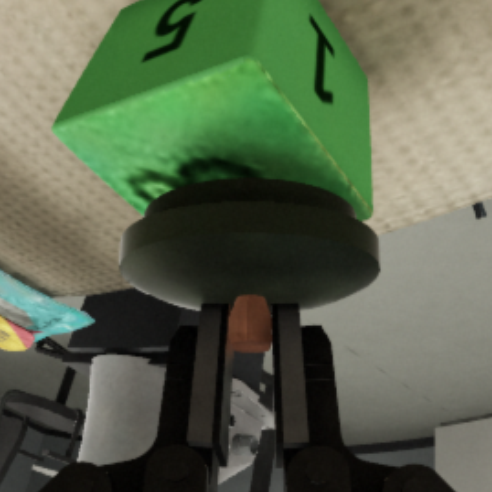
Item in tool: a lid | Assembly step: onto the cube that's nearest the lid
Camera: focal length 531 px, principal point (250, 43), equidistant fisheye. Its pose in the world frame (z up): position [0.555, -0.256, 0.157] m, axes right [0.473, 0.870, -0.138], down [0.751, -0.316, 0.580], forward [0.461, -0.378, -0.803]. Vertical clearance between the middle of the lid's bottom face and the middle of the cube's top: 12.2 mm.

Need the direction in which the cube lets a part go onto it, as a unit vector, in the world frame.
[0.00, 0.00, -1.00]

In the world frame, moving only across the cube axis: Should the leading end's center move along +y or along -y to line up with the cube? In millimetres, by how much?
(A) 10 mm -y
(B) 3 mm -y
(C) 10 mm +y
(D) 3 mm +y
A

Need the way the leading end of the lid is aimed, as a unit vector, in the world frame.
[-0.23, -0.02, -0.97]

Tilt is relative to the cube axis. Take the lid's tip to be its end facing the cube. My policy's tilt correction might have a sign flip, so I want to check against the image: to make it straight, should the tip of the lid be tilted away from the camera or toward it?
The tip should be tilted away from the camera.

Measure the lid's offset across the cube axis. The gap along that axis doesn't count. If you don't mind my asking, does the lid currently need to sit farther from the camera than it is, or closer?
closer

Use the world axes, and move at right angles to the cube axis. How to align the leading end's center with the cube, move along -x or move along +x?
-x

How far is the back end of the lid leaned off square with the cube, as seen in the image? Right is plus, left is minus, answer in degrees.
9°

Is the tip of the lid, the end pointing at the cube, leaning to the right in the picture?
No

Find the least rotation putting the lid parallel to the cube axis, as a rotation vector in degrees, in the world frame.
[1, -14, 0]

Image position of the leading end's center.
(249, 227)

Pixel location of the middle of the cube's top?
(210, 180)

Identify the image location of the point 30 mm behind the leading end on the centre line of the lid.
(249, 337)

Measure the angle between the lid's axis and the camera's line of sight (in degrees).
67°

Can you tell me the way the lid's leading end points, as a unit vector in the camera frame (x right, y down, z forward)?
[0.00, -0.73, 0.68]

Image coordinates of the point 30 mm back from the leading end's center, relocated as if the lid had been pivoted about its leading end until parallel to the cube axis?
(231, 329)

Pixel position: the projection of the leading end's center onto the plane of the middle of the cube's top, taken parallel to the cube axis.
(256, 192)
